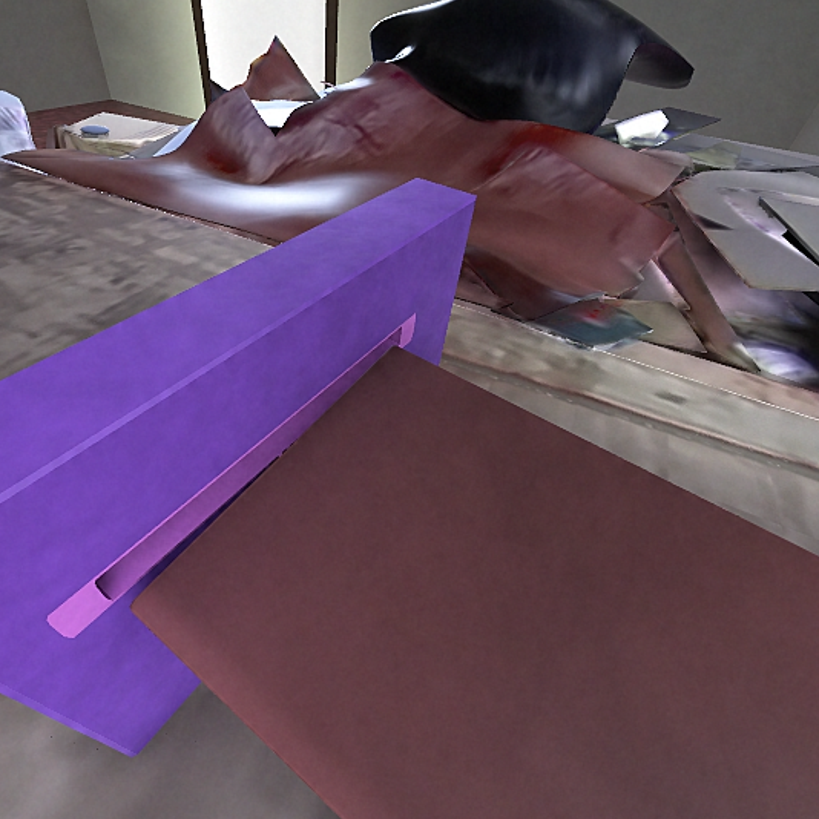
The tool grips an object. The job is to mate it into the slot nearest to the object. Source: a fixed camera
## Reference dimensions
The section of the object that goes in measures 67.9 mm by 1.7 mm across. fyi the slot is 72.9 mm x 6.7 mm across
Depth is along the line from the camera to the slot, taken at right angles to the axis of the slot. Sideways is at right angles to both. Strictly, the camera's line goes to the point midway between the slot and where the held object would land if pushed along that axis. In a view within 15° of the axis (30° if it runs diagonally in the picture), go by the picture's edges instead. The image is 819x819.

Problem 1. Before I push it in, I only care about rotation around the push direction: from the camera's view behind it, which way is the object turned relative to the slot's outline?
Counterclockwise
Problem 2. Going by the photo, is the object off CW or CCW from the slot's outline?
It's off 2° CCW.
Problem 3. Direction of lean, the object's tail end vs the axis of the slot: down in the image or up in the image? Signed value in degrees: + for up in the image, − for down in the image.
0
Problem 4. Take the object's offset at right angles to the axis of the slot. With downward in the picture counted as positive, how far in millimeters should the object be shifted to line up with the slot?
-1.7 mm
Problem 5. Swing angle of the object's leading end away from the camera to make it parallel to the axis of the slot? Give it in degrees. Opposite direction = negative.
2
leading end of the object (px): (290, 443)
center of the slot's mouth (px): (290, 431)
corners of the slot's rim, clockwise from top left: (92, 582), (402, 325), (399, 349), (110, 603)
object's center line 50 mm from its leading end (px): (561, 620)
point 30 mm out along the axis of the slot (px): (434, 523)
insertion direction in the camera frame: [-0.81, -0.45, 0.39]
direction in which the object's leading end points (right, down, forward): [-0.81, -0.46, 0.35]
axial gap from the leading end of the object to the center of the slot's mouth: 1.3 mm
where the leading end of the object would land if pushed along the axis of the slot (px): (285, 439)
